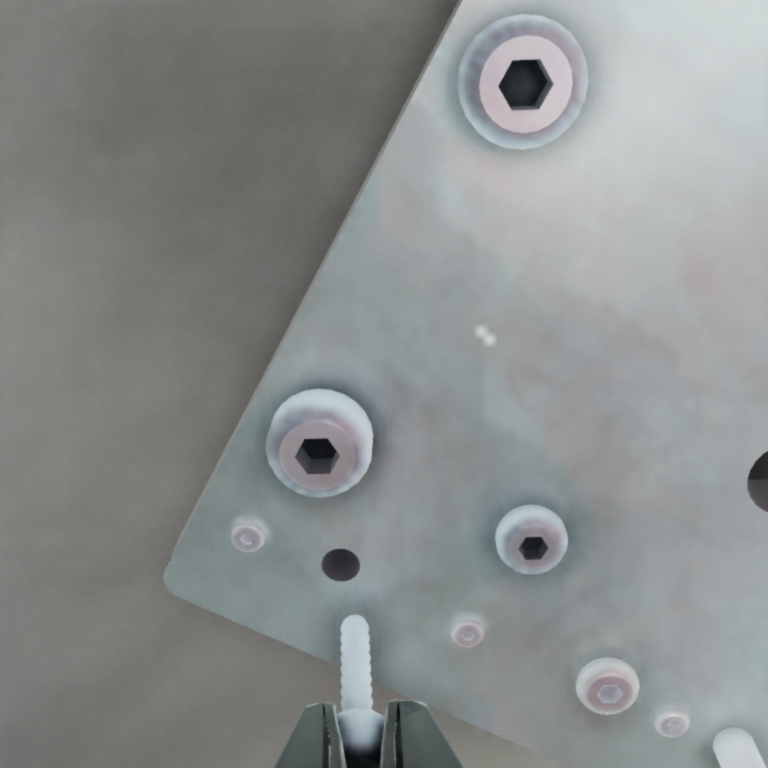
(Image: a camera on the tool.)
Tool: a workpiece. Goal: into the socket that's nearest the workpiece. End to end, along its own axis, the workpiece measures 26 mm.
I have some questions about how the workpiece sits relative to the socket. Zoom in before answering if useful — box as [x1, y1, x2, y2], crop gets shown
[110, 388, 490, 768]
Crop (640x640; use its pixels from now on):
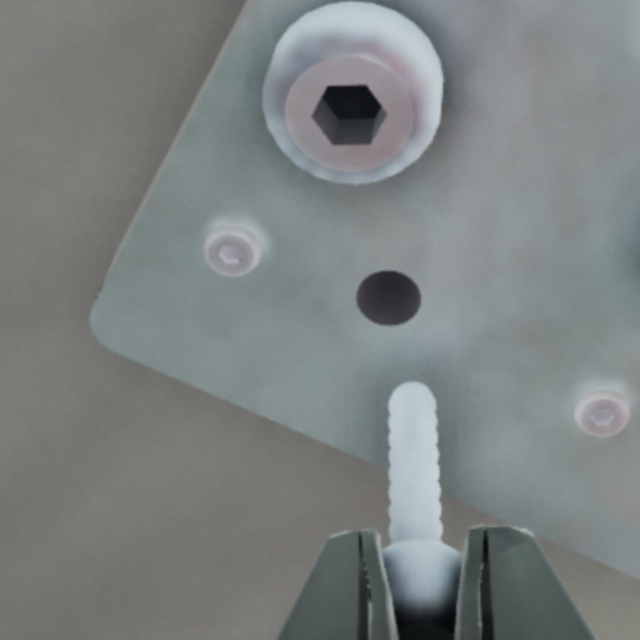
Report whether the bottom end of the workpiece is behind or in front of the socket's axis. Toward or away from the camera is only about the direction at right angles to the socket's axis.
Behind
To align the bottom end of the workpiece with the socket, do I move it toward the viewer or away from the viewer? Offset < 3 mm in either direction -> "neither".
Toward
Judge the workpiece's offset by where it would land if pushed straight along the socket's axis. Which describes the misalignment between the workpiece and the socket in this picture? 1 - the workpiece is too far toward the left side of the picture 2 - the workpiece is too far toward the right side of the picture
2
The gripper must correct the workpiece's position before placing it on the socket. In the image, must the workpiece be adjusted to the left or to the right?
To the left
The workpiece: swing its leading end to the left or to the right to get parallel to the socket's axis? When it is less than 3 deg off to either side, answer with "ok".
Right
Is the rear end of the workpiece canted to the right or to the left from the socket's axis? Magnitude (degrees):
4.0 deg right
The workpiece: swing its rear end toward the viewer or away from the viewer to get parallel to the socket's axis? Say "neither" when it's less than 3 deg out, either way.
neither
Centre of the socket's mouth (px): (388, 298)
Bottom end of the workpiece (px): (412, 398)
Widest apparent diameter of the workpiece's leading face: 48 px
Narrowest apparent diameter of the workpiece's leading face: 39 px
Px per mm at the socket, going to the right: 13.1
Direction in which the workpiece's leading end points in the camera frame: [-0.05, -0.38, 0.92]
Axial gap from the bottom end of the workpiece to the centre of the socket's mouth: 2.4 mm
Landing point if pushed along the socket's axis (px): (413, 379)
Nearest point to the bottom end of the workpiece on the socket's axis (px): (386, 316)
